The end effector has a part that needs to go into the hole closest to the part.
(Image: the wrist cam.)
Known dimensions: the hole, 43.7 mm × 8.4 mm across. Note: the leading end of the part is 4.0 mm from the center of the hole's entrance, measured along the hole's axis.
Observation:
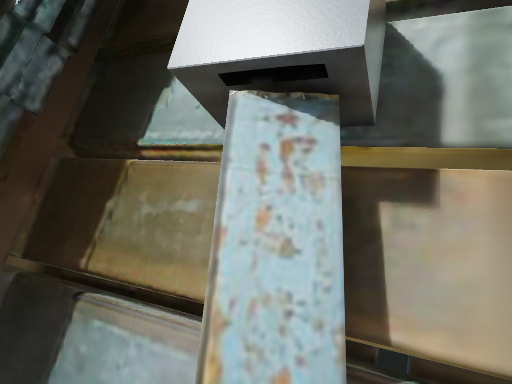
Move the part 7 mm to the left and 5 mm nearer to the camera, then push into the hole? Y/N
No. Swing the part's back end 7° to the left and 5° further from the camera, pivoting on its leading end. Twist it 20° anticlockwise, as seen from its back end. Then make that move, and guide it straight in.
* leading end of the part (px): [283, 95]
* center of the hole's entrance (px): [270, 75]
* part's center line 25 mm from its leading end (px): [280, 151]
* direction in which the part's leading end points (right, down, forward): [0.07, -0.93, 0.36]
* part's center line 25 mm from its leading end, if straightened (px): [272, 152]
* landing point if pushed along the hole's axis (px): [285, 86]
